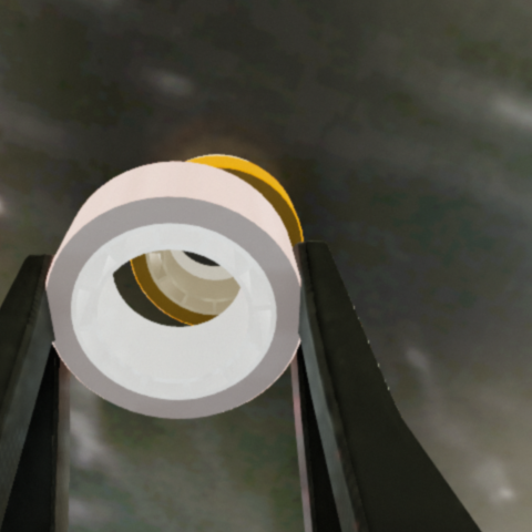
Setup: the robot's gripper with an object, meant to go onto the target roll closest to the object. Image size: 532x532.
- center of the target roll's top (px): (215, 251)
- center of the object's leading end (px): (177, 271)
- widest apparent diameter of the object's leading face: 229 px
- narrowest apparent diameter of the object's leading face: 203 px
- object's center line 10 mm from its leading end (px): (174, 296)
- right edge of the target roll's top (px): (303, 259)
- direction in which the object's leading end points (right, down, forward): [0.08, -0.45, 0.89]
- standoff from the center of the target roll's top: 32 mm
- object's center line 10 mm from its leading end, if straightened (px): (173, 292)
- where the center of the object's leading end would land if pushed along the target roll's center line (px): (185, 221)
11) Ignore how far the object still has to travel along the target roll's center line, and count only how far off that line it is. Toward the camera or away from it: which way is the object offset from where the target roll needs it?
Toward
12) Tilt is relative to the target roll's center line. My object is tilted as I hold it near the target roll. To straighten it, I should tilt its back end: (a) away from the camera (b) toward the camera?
b
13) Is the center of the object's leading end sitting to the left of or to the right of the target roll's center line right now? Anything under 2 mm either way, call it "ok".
left
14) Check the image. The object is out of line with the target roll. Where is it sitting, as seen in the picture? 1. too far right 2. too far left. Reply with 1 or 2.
2
